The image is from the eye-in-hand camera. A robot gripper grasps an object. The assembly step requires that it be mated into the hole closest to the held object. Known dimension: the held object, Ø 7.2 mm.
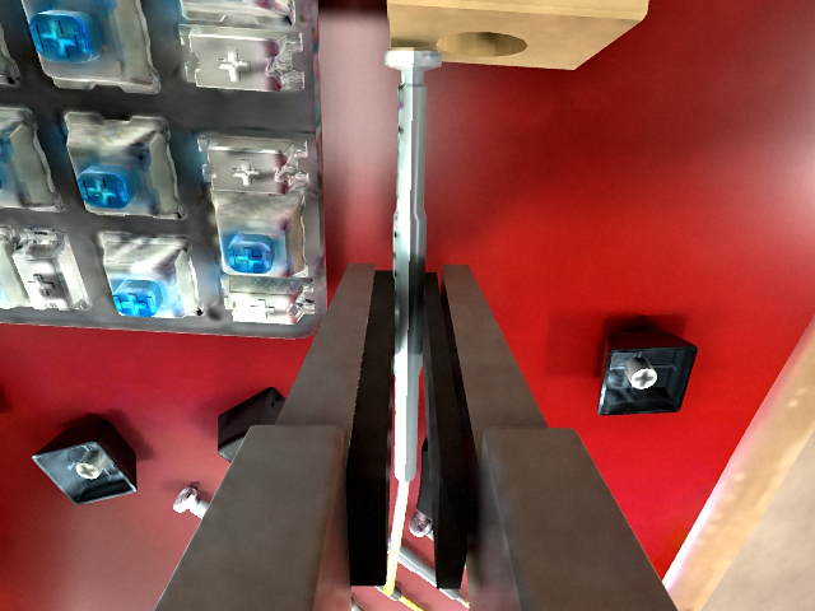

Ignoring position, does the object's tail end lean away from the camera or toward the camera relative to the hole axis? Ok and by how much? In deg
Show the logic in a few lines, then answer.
If it were straight, the object would be seen about 76° from end-on
It's seen about 88° from end-on
Its tail end leans 88 - 76 = 12° away from the camera, so its leading end points toward the camera
=> Away, 12°
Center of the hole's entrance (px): [481, 45]
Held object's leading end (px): [413, 47]
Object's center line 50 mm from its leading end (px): [401, 392]
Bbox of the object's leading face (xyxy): [384, 46, 441, 49]
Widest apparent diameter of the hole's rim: 91 px
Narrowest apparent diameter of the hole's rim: 25 px
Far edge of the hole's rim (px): [478, 57]
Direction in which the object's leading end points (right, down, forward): [0.03, -0.91, -0.40]
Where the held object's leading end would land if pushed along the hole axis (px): [413, 41]
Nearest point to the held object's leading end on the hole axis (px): [481, 51]
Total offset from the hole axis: 8.4 mm
